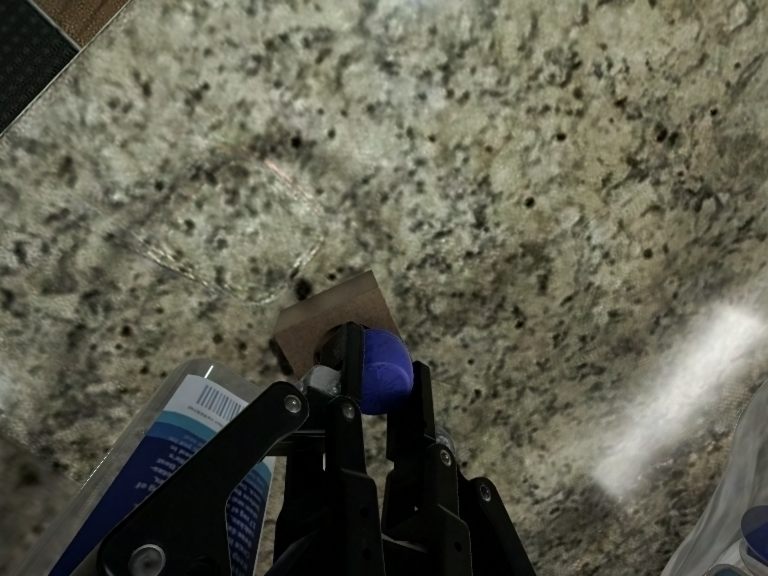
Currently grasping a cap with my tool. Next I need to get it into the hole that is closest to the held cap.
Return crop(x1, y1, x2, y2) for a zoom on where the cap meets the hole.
crop(270, 260, 470, 460)
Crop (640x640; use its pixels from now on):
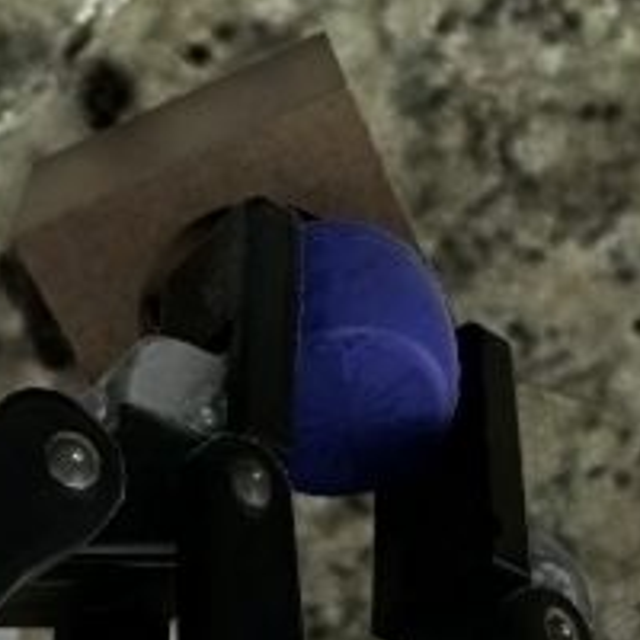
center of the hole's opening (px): [256, 312]
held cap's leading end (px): [325, 308]
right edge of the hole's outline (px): [371, 291]
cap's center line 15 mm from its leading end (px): [339, 376]
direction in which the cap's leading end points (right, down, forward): [-0.15, -0.42, 0.89]
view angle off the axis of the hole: 25°
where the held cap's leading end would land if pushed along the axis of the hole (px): [322, 298]

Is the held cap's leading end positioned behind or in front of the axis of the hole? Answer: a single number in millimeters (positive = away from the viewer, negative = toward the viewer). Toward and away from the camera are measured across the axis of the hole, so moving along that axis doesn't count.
-0.3

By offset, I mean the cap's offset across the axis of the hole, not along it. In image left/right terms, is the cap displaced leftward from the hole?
No

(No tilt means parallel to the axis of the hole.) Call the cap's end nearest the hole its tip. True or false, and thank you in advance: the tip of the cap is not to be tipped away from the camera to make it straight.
False
